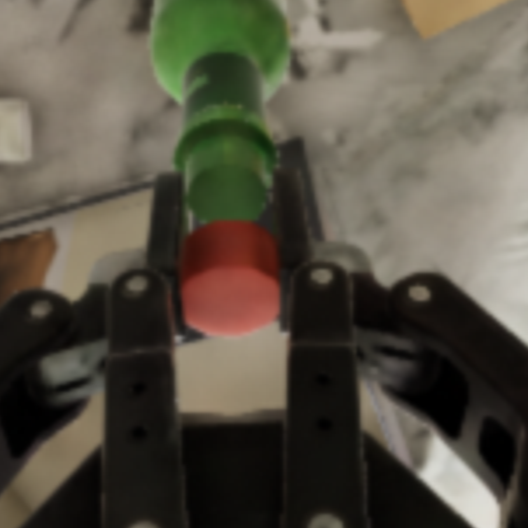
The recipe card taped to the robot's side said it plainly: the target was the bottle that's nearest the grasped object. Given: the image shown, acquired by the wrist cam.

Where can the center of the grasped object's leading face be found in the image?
[229, 256]
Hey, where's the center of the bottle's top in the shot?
[226, 198]
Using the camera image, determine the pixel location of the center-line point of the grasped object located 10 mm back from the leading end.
[230, 288]
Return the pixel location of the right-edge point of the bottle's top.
[267, 196]
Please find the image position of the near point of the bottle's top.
[225, 164]
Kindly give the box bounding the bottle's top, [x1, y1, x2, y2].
[186, 164, 266, 229]
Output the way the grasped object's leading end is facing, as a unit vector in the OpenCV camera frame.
[-0.04, -0.64, 0.77]
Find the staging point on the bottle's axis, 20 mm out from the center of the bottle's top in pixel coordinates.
[228, 249]
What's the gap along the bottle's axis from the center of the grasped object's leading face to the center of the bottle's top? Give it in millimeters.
21.8 mm
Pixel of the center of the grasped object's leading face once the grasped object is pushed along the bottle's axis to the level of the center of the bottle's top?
[228, 199]
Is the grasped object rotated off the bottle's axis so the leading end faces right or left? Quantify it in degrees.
0°
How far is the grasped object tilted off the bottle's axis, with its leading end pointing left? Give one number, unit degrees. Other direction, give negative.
0
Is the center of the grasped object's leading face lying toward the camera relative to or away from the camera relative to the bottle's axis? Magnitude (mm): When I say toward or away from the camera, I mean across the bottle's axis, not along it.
0.6 mm away
